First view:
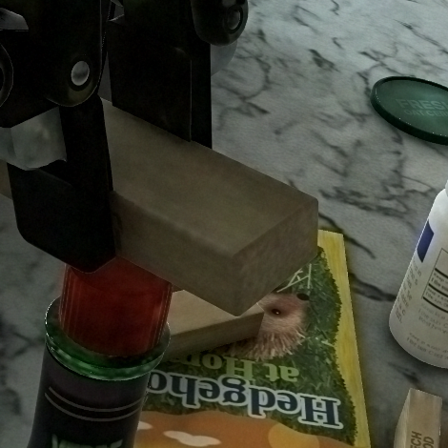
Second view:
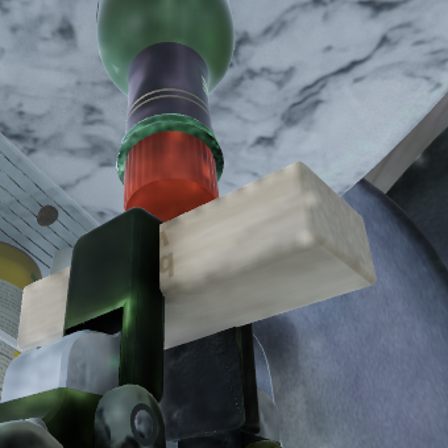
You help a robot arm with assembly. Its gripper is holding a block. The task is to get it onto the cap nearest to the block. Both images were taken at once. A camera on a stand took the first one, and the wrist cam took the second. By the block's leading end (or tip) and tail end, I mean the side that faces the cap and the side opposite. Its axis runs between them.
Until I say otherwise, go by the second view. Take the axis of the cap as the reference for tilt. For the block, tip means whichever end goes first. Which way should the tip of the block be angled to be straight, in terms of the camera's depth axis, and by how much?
Away from the camera, 12.8°

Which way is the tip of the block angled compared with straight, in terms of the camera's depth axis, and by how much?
Toward the camera, 12.8°
